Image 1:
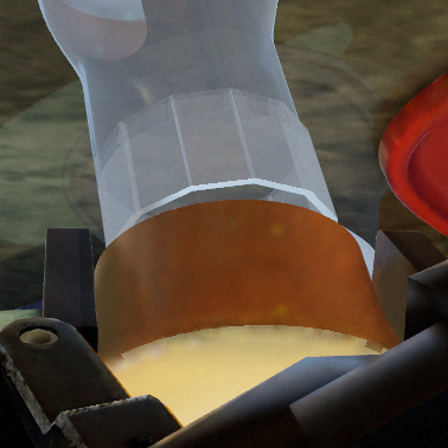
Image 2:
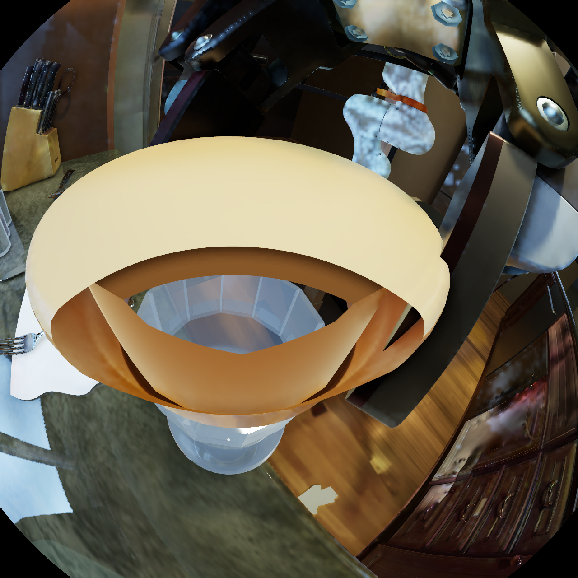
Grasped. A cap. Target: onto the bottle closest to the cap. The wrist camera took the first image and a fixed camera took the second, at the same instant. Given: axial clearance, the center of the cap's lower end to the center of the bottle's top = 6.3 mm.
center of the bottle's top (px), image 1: (221, 249)
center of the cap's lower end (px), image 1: (226, 275)
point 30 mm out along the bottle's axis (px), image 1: (258, 409)
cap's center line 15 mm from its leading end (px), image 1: (236, 356)
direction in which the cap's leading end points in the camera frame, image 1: [0.03, -0.76, 0.66]
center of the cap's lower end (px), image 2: (237, 302)
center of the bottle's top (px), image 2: (231, 328)
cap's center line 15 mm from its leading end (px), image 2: (240, 231)
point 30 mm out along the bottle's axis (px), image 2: (252, 182)
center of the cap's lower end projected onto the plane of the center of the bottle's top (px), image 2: (235, 322)
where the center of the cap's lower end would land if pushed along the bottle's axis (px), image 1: (219, 244)
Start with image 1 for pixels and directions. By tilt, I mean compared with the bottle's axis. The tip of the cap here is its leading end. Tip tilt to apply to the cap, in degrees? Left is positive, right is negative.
+5°
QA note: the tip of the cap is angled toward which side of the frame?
Right
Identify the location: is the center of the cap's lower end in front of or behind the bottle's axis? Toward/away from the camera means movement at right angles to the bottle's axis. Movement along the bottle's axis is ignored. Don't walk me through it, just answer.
in front
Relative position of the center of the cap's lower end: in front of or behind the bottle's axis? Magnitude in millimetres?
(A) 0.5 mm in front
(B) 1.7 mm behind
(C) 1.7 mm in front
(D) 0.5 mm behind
C
